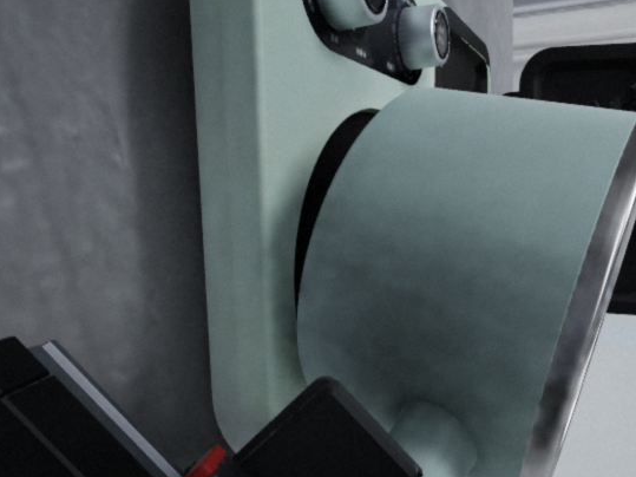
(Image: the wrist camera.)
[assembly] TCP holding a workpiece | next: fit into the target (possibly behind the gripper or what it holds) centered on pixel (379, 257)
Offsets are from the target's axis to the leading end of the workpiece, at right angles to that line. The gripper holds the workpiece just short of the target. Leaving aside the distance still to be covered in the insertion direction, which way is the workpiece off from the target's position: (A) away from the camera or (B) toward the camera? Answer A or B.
B

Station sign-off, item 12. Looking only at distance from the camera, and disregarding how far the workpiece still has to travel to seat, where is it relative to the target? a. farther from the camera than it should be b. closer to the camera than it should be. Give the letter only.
b

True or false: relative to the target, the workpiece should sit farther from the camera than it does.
True

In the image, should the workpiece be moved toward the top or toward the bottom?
Bottom

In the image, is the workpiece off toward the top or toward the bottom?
Top

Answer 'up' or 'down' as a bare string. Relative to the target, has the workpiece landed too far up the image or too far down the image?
up

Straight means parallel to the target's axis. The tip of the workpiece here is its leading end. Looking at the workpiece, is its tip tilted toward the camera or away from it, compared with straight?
away

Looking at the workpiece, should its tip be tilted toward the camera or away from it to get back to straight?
toward

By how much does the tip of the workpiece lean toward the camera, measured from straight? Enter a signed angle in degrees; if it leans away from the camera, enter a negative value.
-2°

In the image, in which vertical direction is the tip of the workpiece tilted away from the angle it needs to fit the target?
Up

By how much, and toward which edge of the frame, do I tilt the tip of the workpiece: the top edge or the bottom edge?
13° toward the bottom edge
